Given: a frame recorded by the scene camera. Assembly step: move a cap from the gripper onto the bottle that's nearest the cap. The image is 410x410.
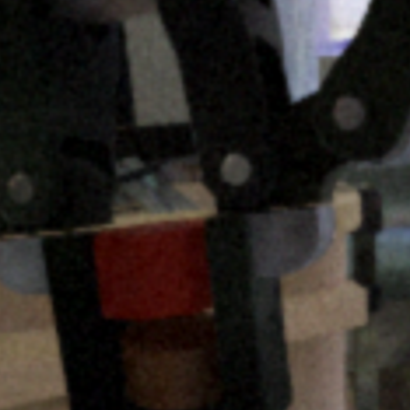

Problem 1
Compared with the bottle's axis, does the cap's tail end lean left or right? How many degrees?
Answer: 2 degrees left

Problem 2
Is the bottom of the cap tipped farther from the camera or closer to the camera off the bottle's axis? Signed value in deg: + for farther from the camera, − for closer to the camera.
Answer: -8

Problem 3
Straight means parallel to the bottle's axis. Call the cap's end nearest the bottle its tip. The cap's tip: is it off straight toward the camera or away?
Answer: Toward, by 8°.

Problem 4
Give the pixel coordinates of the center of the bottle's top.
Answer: [177, 330]

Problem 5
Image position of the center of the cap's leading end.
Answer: [171, 304]

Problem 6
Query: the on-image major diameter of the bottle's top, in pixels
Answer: 114

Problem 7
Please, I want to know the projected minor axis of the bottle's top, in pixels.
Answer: 40

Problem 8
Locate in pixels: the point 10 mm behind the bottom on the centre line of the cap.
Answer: [163, 249]

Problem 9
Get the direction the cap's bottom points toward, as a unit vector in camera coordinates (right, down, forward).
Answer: [0.10, 0.96, 0.25]

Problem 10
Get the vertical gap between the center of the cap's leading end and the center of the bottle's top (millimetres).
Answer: 4.4

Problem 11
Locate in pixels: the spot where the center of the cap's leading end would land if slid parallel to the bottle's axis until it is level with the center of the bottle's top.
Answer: [174, 327]

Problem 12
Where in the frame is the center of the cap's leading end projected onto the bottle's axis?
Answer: [174, 307]

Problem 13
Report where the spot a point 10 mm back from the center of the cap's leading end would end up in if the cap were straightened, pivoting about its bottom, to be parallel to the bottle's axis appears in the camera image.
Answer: [165, 250]
